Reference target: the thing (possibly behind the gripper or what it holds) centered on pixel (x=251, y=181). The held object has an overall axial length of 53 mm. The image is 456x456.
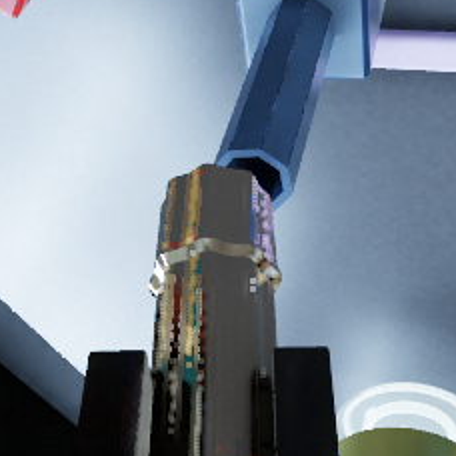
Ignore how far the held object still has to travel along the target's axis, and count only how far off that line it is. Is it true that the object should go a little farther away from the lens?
Yes

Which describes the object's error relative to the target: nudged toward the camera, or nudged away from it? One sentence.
It's nudged toward the camera.

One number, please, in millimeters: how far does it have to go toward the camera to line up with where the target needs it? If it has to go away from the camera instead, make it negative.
-1.5 mm

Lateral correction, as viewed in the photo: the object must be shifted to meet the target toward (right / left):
Right

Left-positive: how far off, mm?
4.1 mm

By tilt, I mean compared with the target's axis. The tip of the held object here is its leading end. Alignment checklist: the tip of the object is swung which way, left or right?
left
